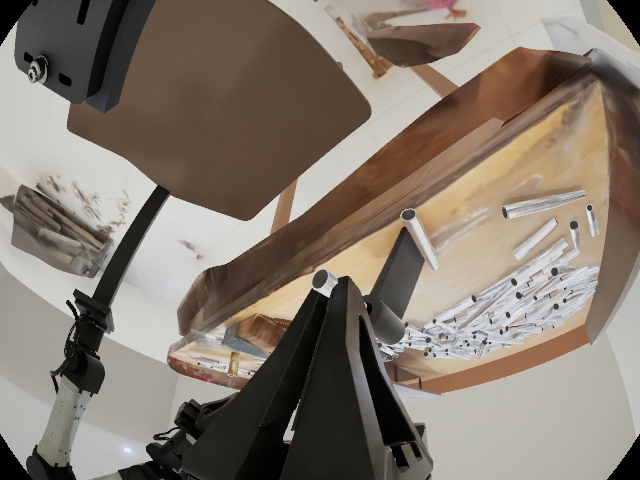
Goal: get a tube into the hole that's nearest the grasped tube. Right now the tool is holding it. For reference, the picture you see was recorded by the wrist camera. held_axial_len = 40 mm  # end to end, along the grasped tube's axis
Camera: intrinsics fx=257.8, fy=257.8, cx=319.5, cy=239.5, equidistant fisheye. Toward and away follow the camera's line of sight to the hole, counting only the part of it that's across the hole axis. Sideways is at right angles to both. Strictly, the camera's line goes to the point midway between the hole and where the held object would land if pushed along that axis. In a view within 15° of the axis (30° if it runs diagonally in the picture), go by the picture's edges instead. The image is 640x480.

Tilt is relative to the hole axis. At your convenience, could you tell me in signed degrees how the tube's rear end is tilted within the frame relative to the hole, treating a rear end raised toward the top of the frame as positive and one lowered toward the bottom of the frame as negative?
-2°
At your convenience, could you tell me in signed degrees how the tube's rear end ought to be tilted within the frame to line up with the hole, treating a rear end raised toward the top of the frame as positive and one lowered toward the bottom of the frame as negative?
+2°
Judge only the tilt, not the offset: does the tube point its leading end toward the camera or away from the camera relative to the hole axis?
Away
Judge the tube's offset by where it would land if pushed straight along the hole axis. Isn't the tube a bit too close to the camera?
Yes
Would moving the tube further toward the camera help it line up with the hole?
No
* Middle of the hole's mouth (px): (365, 310)
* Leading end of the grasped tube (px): (361, 308)
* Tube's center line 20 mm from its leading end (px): (343, 295)
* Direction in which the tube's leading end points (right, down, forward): [0.49, 0.47, 0.73]
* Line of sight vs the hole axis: 35°
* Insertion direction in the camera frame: [0.57, 0.56, 0.61]
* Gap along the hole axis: 10.7 mm
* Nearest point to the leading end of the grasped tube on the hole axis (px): (356, 302)
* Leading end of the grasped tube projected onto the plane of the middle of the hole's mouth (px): (371, 315)
